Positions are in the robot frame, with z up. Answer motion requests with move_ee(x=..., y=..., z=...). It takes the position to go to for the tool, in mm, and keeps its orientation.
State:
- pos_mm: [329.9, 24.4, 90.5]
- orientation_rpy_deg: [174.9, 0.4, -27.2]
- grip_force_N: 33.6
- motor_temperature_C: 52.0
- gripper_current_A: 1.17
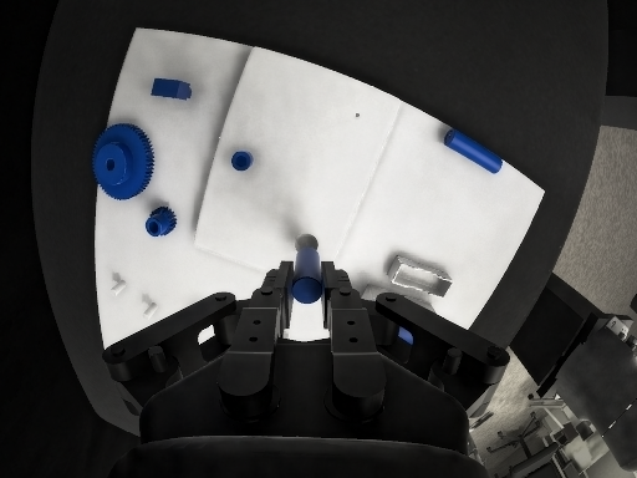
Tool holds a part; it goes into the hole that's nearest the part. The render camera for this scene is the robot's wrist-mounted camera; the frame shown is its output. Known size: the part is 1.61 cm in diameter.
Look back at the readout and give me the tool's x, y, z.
[329.9, 24.4, 90.5]

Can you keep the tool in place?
move_ee(x=329.9, y=24.4, z=90.5)
